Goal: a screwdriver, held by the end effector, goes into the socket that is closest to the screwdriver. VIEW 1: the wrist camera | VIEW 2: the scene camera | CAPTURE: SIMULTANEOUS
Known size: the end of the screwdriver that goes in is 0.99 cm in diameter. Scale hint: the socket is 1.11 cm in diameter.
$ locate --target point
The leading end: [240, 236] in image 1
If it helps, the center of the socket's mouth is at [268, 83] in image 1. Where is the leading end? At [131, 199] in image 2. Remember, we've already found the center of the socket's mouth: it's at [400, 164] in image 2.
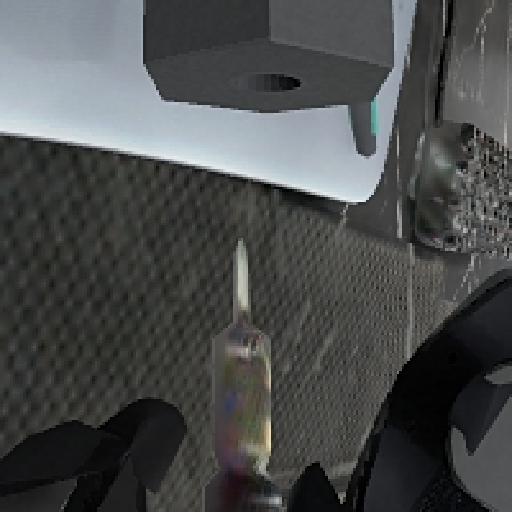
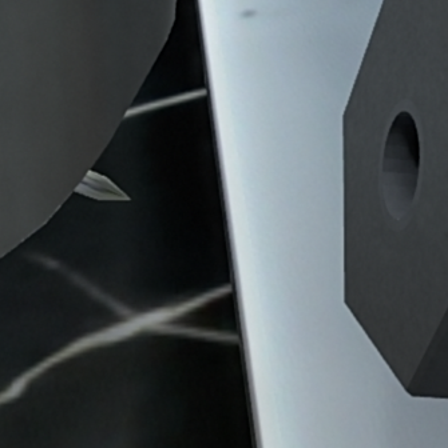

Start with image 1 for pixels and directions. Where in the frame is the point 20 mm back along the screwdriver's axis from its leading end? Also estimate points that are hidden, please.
[241, 346]

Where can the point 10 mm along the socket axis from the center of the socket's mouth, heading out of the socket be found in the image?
[269, 138]

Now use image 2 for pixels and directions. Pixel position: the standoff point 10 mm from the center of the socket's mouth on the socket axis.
[305, 156]

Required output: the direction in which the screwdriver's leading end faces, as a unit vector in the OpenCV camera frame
[0.93, 0.36, 0.03]

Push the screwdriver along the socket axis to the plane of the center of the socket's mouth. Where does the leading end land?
[385, 220]

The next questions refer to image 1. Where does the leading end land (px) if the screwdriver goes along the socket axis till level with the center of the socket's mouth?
[240, 90]

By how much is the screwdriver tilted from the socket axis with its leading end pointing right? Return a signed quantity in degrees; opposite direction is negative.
-0.8

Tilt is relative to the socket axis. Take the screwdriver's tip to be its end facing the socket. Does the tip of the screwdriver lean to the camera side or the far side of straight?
It leans to the far side, by 16.5°.

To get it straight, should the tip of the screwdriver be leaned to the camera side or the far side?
Lean it 16.5° to the camera side.

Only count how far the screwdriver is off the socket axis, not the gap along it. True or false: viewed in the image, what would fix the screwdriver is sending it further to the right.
True

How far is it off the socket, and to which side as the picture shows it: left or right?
4.9 mm to the left

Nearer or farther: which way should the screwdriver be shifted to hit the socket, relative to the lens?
Nearer

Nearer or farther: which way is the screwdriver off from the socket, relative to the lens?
Farther

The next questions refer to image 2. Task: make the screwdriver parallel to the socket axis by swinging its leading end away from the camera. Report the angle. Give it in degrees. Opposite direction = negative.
3.5
